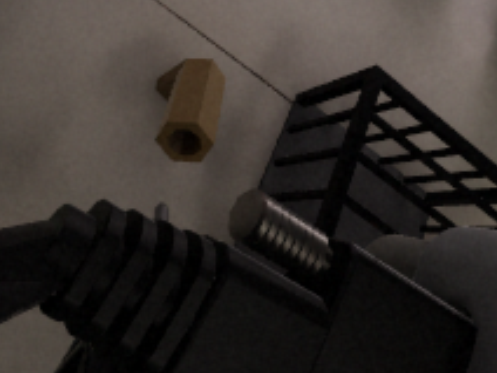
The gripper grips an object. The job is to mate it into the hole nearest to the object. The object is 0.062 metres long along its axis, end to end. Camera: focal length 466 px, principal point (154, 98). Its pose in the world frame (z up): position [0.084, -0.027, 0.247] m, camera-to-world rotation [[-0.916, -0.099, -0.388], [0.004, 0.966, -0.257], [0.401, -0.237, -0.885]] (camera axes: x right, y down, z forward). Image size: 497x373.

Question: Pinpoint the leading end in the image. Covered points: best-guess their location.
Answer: (162, 206)

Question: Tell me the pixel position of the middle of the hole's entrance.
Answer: (184, 142)

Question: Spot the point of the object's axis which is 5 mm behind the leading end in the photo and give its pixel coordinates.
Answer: (161, 214)

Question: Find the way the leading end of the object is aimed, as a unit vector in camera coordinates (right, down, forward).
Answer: [0.07, -0.42, 0.90]

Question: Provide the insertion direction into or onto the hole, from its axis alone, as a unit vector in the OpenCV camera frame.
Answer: [0.22, -0.58, 0.79]

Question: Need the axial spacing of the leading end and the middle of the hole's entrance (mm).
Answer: 35

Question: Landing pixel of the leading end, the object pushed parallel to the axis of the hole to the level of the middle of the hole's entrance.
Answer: (178, 148)

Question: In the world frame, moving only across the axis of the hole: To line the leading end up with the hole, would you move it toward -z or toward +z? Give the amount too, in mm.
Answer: 4 mm +z

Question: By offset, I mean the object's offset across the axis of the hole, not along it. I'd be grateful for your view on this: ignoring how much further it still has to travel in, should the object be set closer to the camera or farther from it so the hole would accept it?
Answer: closer

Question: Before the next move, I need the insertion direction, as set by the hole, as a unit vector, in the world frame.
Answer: [-0.45, -0.76, -0.47]

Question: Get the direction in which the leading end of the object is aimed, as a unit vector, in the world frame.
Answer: [-0.37, -0.64, -0.67]

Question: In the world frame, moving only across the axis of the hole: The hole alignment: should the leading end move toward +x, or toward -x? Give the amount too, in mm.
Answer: 1 mm -x

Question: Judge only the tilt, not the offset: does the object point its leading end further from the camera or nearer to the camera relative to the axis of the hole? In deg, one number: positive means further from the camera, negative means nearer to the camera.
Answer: +13

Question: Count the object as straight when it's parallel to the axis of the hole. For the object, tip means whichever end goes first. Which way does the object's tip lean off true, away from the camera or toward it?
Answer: Away
